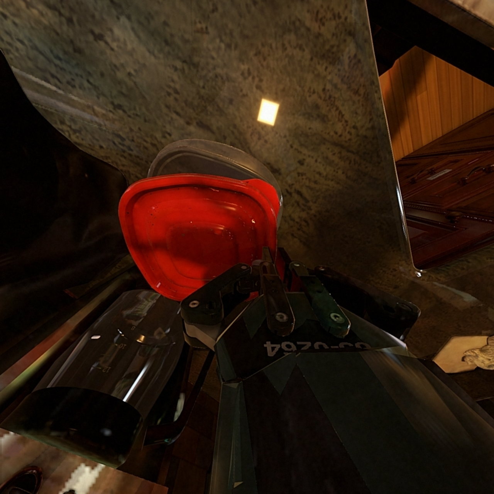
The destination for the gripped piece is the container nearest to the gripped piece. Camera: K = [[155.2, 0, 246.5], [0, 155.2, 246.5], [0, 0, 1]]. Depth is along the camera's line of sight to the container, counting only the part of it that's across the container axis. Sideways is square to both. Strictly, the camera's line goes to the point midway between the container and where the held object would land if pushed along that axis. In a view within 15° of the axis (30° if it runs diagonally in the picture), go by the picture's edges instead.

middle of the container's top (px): [209, 228]
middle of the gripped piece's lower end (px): [207, 249]
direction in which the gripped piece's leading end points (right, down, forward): [0.01, -0.53, 0.85]
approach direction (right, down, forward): [-0.01, -0.41, 0.91]
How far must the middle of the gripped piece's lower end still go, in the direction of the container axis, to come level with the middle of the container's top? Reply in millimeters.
Can't tell exactly from this far: roughly 15 to 35 mm. A closer look would settle it.
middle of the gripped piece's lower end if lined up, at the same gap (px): [206, 233]
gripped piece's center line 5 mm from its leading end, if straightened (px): [206, 251]
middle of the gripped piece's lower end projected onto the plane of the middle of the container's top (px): [211, 243]
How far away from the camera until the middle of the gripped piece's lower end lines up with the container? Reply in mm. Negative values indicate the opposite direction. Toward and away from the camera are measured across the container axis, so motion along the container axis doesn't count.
-16.2
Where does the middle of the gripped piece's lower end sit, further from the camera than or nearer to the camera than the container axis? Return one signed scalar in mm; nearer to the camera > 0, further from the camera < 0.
-16.2
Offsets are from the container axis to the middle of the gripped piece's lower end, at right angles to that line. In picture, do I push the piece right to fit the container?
No
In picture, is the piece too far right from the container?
Yes
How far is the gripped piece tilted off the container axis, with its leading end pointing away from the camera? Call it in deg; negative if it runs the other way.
-7
